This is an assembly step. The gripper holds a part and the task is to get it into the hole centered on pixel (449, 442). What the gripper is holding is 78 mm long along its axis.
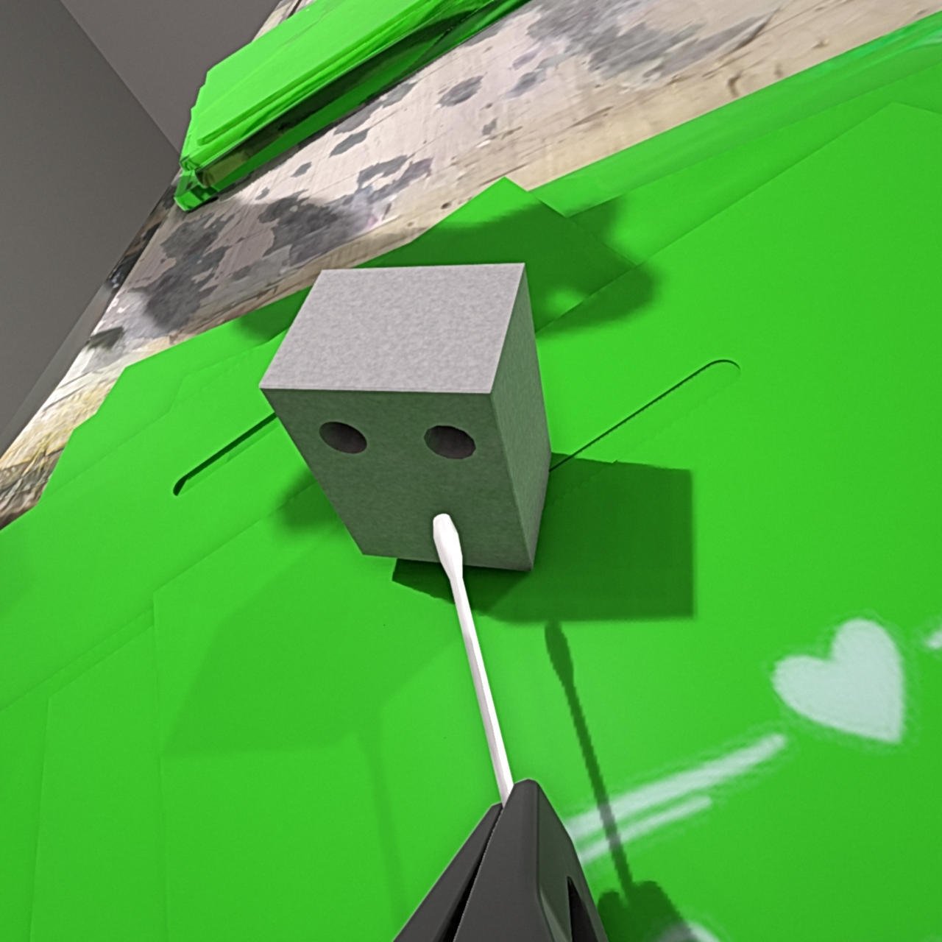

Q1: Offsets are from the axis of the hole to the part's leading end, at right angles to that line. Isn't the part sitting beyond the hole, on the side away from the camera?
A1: Yes
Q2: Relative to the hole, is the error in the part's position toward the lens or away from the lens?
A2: Away from the lens
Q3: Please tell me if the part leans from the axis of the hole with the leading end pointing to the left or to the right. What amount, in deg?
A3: 23° left
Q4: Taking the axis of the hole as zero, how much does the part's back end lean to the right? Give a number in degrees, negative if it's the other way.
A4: +23
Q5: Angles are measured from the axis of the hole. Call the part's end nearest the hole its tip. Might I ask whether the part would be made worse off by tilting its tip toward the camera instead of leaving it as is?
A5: No
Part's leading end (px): [440, 514]
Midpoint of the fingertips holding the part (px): [530, 820]
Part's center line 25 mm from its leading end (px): [466, 621]
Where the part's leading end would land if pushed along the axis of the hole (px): [447, 490]
